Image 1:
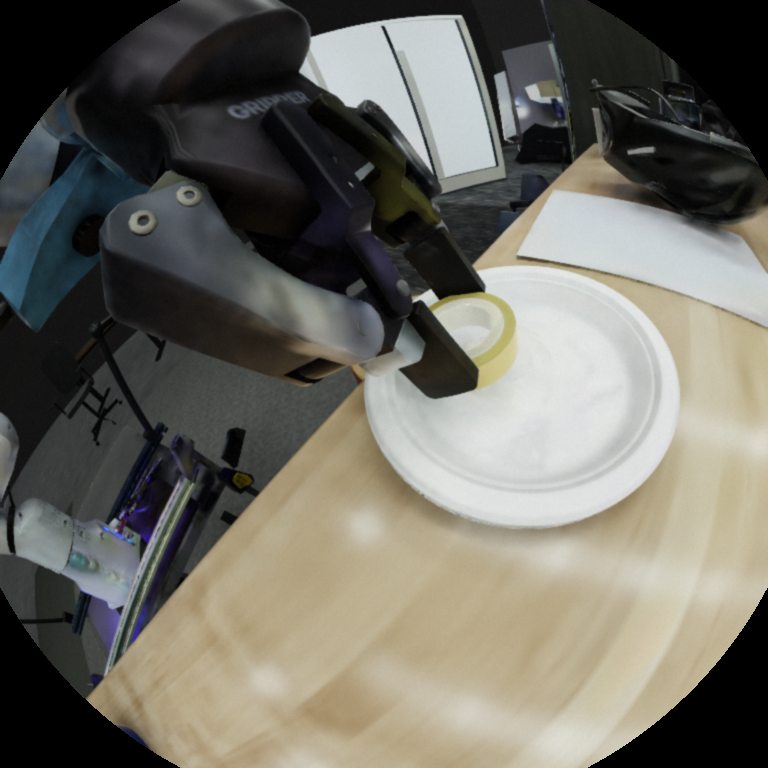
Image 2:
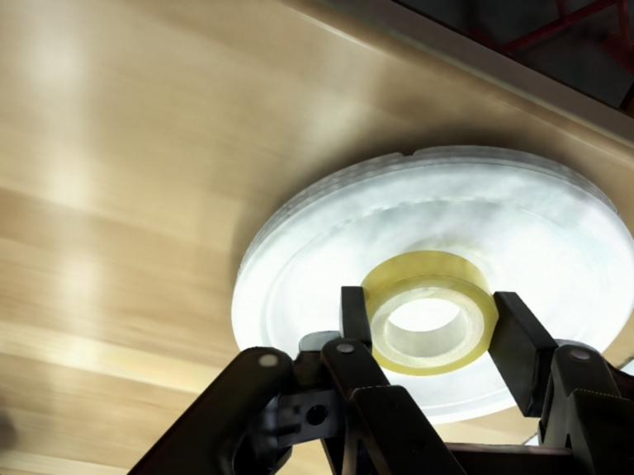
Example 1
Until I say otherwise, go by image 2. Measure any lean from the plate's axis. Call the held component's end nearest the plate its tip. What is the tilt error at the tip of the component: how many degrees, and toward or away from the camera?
8° away from the camera

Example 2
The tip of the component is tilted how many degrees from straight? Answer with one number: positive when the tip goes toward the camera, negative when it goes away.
-8°

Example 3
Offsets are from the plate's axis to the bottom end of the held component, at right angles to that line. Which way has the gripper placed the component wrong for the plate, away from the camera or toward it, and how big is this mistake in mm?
Toward the camera, 27 mm.

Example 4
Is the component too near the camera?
Yes

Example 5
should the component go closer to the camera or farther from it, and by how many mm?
farther from the camera, 27 mm
